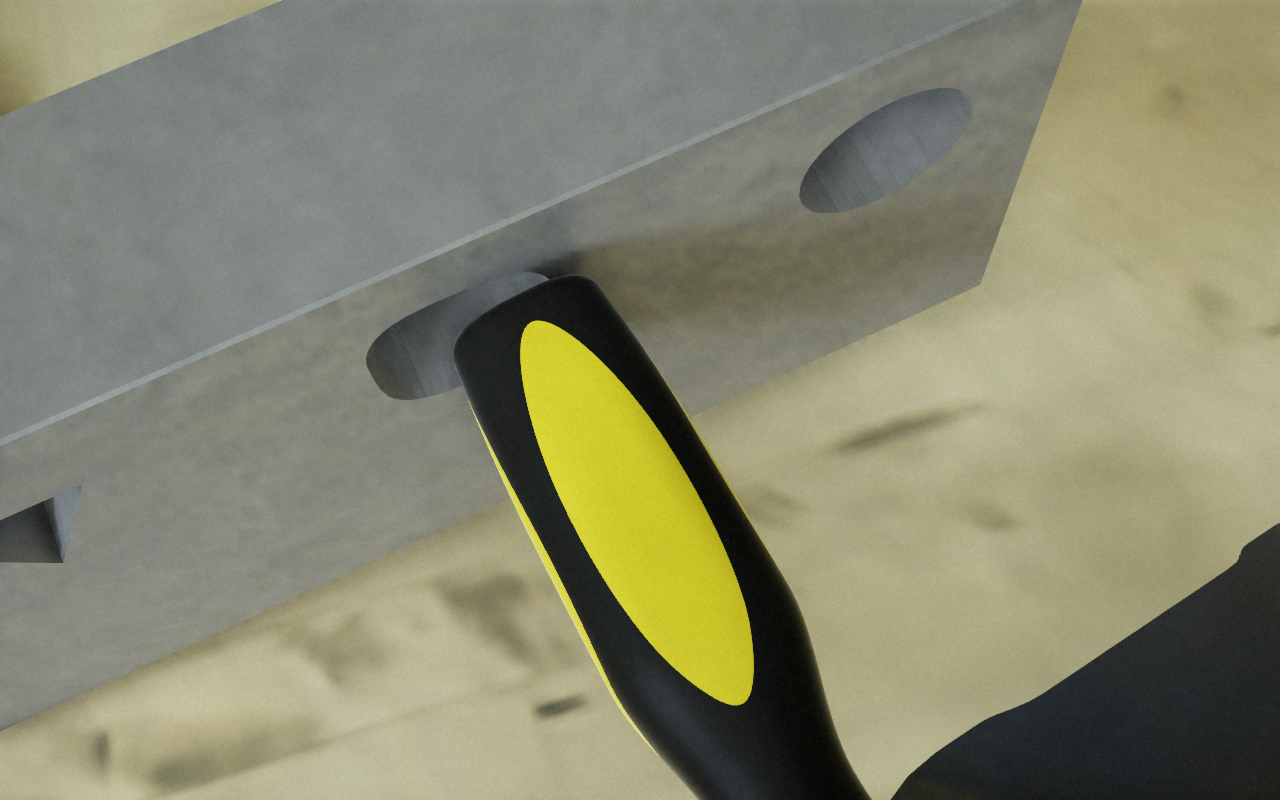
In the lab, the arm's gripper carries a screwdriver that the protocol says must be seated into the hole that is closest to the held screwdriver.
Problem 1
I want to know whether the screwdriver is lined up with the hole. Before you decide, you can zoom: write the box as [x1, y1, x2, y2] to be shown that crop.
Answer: [240, 30, 1010, 800]
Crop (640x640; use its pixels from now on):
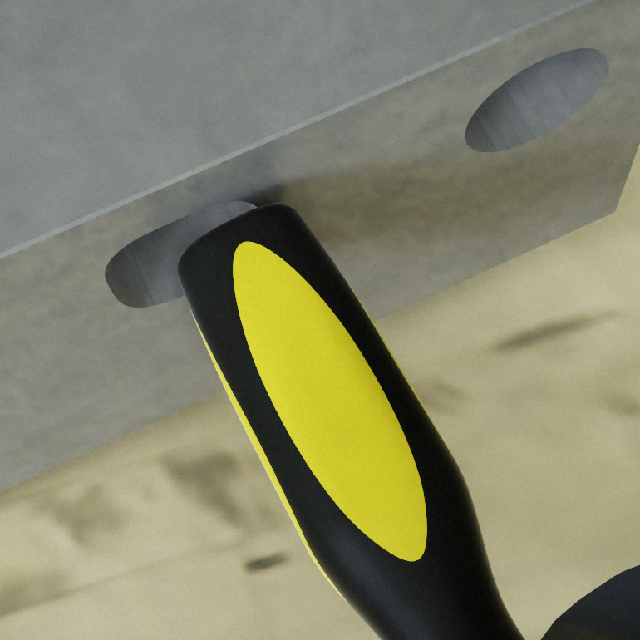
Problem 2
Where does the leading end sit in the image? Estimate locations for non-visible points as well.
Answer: [230, 234]
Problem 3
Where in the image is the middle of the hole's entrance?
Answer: [188, 256]
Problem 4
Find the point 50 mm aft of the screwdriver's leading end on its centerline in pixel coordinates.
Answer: [377, 499]
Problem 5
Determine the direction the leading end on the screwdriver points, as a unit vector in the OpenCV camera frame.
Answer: [-0.48, -0.84, 0.26]
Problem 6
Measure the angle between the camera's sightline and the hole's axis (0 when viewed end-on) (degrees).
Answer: 65°
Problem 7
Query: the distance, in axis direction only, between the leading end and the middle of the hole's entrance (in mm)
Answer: 1.7 mm
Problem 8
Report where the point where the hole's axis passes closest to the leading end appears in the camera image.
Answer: [192, 265]
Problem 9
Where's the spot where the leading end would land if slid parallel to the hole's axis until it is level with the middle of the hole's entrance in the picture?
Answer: [227, 226]
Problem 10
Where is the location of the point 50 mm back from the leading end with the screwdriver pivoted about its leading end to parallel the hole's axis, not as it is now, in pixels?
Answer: [358, 503]
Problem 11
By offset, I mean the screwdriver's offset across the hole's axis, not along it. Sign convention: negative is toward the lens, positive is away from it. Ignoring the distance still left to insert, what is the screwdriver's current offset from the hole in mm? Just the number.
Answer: -4.4
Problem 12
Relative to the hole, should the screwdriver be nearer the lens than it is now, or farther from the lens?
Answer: Farther
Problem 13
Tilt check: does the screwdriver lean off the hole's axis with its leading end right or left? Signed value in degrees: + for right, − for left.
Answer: -3
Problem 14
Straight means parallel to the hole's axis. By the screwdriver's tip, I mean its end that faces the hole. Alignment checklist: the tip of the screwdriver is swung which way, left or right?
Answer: left
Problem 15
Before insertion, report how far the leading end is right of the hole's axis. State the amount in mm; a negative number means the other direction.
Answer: 8.0
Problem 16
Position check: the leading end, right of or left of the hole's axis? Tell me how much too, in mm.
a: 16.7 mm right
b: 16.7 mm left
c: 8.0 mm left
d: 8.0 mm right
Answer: d
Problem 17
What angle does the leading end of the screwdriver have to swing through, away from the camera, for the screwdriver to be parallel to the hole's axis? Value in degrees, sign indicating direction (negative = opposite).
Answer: 5
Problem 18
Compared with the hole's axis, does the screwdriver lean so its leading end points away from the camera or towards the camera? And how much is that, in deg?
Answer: Towards, 5°
